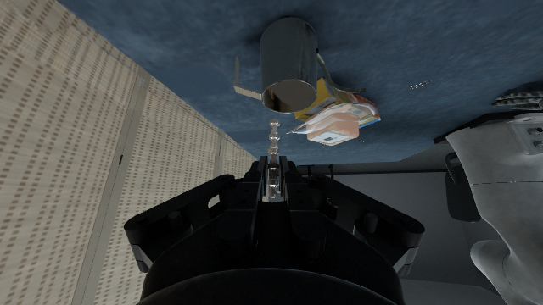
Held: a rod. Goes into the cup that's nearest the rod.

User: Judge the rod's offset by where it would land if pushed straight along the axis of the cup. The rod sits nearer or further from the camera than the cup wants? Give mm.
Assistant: Nearer, 9.4 mm.

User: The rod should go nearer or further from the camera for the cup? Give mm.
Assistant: Further, 9.4 mm.
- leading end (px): [274, 121]
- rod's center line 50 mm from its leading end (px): [273, 166]
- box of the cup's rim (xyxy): [262, 80, 316, 112]
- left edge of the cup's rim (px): [262, 100]
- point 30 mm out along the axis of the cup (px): [289, 122]
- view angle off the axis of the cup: 56°
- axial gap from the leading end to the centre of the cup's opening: 32.9 mm
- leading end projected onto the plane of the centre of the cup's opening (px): [274, 94]
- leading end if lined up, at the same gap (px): [289, 124]
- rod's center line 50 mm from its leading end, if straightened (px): [274, 166]
